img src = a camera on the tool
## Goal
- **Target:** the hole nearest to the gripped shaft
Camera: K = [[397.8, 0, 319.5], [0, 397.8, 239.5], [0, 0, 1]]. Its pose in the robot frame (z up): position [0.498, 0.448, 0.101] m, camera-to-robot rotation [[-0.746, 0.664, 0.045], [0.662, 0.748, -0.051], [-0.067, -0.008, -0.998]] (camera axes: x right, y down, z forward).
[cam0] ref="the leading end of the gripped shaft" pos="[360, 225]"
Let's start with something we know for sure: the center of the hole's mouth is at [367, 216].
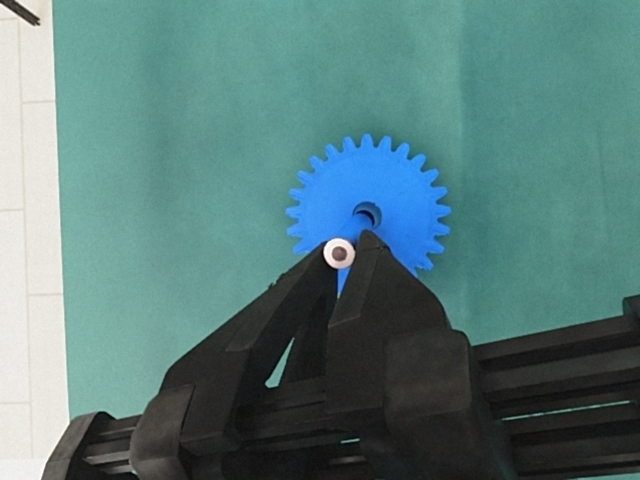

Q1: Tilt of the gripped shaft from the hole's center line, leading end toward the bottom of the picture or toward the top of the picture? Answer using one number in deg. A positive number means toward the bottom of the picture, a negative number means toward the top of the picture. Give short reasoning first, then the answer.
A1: Leading end at [360, 225]
50 mm back along its center line: [339, 253]
If it were straight, that would be at [364, 219]
The difference has a component of 34.4 px toward the bottom of the picture
At about 2.8 px/mm, that's 34.4 / 2.8 = 12.3 mm
Its top leans asin(12.3 / 50) = 14° that way, so its leading end points toward the top of the picture
=> -14

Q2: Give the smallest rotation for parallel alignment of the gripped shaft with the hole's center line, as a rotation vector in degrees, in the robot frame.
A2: [4, -17, 0]

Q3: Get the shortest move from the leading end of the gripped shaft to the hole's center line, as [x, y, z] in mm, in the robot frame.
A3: [-6.0, -1.3, 0.0]

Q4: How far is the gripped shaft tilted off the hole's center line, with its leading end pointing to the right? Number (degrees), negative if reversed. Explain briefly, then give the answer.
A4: Leading end at [360, 225]
50 mm back along its center line: [339, 253]
If it were straight, that would be at [364, 219]
The difference has a component of 25.4 px to the left
At about 2.81 px/mm, that's 25.4 / 2.81 = 9.0 mm
Its top leans asin(9.0 / 50) = 10° that way, so its leading end points to the right
=> +10

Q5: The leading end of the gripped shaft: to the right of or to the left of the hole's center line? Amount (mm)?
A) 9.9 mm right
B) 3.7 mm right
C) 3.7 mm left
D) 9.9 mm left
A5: C

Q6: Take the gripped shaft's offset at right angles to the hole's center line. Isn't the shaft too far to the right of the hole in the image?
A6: No

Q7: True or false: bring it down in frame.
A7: False
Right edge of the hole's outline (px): [381, 215]
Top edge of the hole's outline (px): [367, 202]
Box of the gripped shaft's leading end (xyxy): [347, 213, 372, 237]
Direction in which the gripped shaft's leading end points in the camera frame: [0.24, -0.24, 0.94]

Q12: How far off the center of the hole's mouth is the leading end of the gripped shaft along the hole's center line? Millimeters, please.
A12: Unclear from nearly end-on: about 0 to 16 mm. A side view would help.
